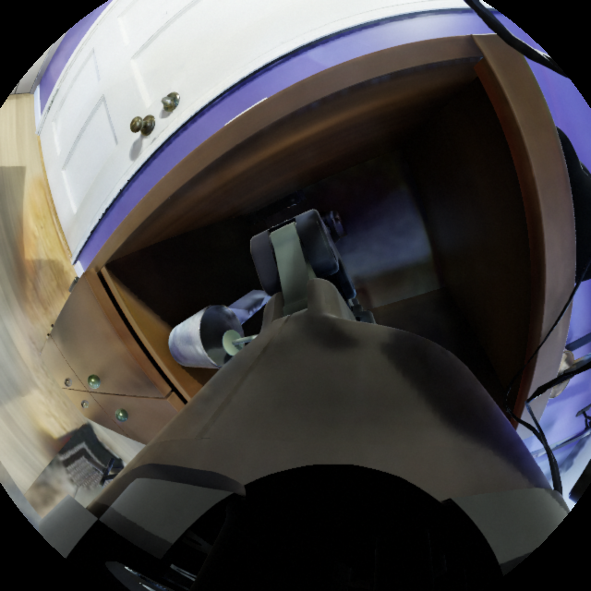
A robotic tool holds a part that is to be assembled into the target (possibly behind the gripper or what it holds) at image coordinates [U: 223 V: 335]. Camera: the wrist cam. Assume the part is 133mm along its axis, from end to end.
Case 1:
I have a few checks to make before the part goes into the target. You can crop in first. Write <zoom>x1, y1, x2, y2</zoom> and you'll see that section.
<zoom>130, 280, 280, 430</zoom>
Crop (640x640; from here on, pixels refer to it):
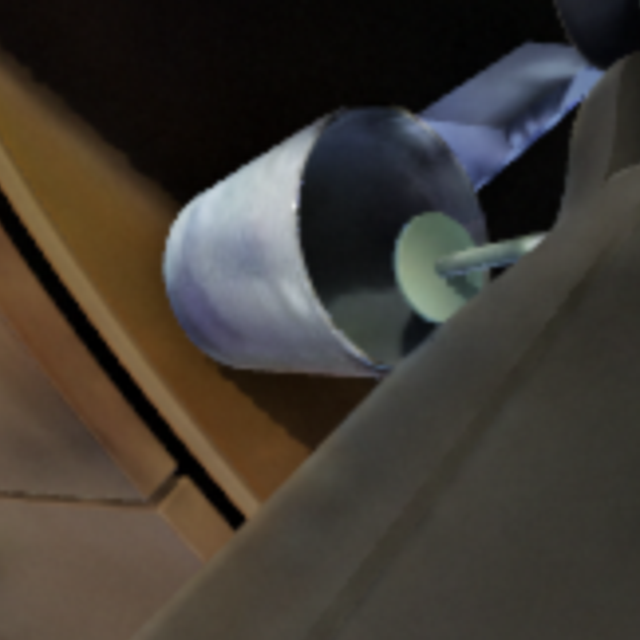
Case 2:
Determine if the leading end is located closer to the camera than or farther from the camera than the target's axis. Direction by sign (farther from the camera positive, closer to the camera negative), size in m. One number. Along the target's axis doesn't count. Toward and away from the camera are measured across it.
-0.0015
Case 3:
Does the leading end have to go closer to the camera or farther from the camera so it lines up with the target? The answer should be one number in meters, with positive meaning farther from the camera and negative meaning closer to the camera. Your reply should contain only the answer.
+0.0015
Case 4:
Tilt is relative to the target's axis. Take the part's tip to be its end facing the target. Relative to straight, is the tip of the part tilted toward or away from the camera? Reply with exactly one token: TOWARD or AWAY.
AWAY
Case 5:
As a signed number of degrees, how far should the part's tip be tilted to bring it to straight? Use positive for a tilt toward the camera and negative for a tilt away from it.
+6.2°
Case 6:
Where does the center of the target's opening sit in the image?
(400, 236)
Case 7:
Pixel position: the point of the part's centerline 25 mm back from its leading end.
(511, 251)
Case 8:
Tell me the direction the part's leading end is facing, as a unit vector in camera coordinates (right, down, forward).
[-0.82, 0.27, 0.50]
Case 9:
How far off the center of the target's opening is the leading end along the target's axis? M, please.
0.0098 m
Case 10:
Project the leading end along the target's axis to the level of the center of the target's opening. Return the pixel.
(406, 275)
